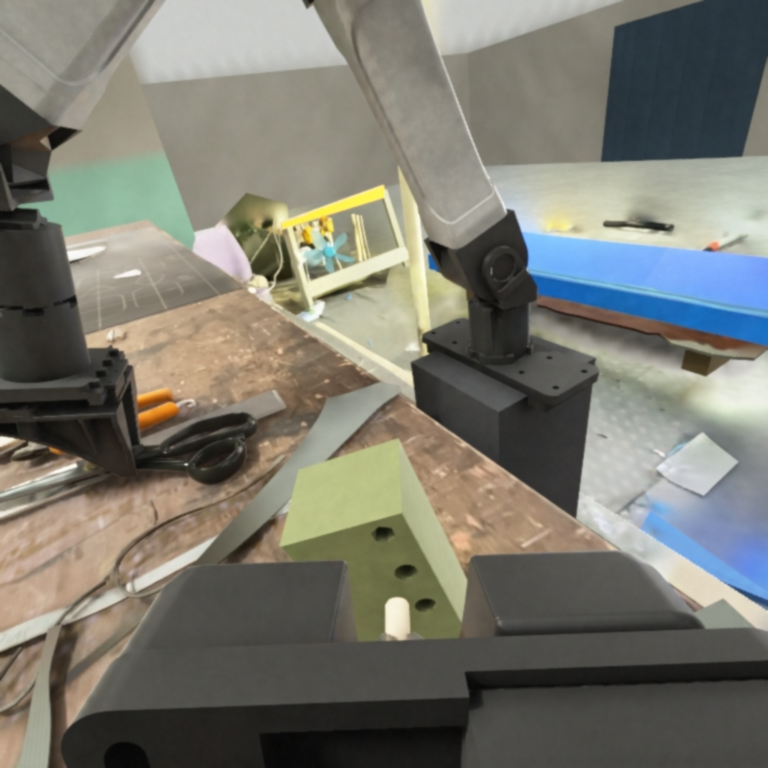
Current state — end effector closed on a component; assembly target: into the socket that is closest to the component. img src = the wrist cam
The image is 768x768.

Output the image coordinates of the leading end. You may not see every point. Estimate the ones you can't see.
(397, 600)
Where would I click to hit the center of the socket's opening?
(406, 572)
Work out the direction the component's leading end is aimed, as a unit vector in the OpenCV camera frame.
[0.00, -0.69, 0.73]
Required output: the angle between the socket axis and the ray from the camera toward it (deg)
55
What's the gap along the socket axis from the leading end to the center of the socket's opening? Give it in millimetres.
15.1 mm
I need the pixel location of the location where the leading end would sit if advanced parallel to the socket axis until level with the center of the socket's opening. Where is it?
(396, 562)
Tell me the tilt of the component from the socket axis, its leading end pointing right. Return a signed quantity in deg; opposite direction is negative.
1
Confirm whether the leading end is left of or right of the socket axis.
left
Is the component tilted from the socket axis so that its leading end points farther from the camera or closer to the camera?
closer
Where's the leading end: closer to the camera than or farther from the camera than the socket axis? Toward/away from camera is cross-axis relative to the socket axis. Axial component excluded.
closer
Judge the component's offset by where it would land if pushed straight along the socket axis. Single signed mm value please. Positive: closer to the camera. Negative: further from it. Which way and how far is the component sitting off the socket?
5.9
